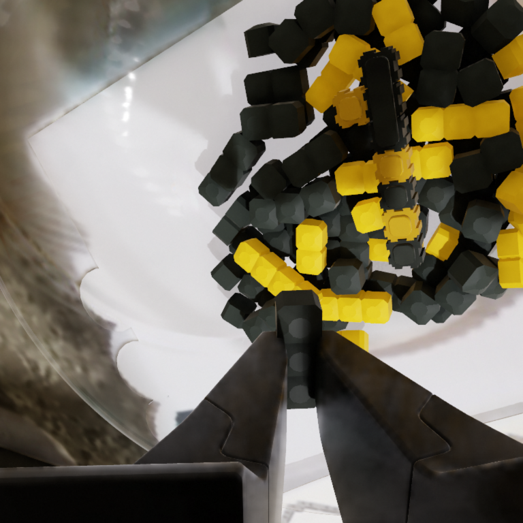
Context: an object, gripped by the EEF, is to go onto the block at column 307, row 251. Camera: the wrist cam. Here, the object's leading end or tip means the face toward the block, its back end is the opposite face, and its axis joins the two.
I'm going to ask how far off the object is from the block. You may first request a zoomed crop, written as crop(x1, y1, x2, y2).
crop(190, 170, 500, 480)
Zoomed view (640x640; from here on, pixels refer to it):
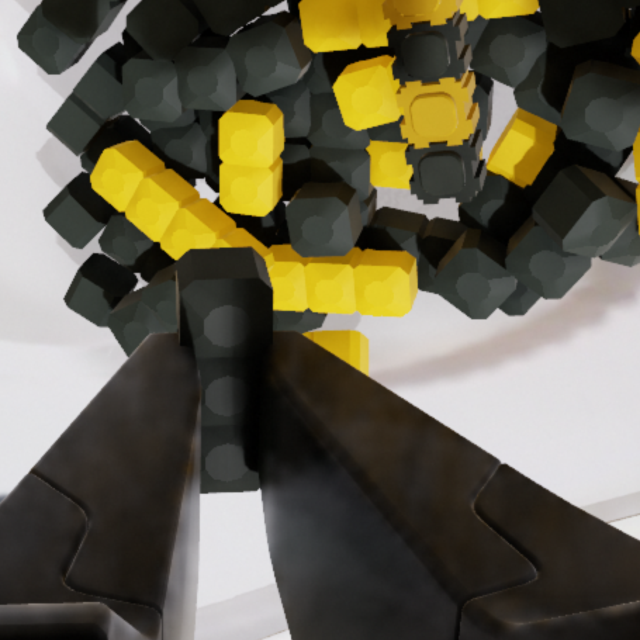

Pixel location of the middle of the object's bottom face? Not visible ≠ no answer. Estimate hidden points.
(220, 354)

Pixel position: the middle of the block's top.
(243, 167)

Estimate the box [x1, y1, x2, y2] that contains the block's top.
[216, 114, 271, 218]

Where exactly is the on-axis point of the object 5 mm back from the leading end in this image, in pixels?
(225, 381)

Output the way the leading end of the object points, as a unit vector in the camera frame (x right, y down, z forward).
[-0.03, -0.38, 0.92]

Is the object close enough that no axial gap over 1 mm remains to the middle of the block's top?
No

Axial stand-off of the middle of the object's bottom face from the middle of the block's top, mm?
43.7 mm

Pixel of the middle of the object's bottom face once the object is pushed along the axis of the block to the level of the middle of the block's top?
(322, 191)

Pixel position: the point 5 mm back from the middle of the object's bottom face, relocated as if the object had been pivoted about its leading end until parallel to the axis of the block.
(204, 380)

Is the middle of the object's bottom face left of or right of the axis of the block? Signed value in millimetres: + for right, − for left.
10.8

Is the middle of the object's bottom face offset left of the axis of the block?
No

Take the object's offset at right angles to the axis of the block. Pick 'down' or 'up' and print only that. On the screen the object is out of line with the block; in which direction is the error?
down

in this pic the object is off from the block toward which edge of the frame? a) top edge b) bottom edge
b

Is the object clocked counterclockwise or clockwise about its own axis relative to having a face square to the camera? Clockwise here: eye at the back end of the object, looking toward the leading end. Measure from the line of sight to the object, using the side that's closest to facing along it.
Clockwise

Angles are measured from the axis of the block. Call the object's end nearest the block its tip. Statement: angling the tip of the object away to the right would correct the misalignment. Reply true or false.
true

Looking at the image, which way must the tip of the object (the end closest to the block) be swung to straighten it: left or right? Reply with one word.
right
